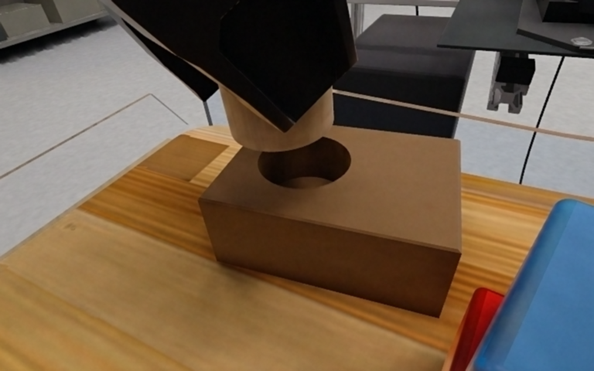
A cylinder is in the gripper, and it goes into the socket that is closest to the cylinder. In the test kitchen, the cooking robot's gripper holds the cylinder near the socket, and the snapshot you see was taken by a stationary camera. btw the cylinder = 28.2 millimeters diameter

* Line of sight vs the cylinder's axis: 61.2 degrees
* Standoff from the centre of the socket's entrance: 15.1 mm

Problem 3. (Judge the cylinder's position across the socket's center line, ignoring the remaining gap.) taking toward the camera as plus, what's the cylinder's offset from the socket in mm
+4.1 mm

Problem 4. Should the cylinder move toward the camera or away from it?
away
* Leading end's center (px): (282, 123)
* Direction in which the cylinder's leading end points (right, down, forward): [0.11, 0.77, 0.63]
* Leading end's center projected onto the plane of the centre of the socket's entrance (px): (286, 168)
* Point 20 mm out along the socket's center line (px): (300, 99)
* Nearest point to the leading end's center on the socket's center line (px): (301, 115)
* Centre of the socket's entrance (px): (304, 159)
